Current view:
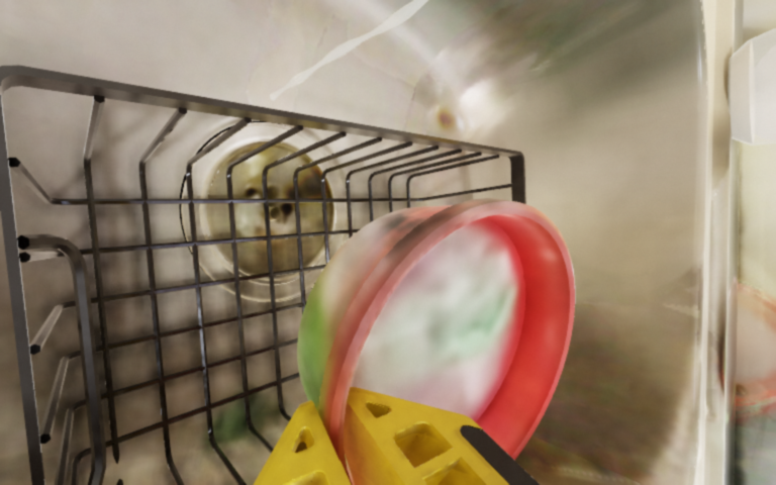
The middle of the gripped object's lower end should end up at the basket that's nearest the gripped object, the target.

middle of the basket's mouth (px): (386, 302)
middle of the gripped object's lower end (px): (408, 322)
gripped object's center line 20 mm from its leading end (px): (440, 342)
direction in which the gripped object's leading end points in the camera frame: [-0.57, -0.22, 0.79]
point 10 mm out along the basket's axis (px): (400, 304)
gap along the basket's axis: 26 mm
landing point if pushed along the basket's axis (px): (369, 313)
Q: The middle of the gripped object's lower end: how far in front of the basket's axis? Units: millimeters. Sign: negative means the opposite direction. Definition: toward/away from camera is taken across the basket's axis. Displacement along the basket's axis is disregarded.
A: 10
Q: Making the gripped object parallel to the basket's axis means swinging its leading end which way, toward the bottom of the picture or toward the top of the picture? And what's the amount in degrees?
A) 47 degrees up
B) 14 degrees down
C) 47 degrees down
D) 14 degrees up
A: B
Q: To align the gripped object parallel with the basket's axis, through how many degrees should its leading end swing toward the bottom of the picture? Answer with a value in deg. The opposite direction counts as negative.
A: 14
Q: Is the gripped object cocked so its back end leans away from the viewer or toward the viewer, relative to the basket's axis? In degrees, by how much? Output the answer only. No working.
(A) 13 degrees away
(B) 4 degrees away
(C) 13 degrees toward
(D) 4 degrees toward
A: D
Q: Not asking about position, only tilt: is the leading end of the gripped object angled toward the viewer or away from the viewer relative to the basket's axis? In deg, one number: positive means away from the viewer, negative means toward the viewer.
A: 4
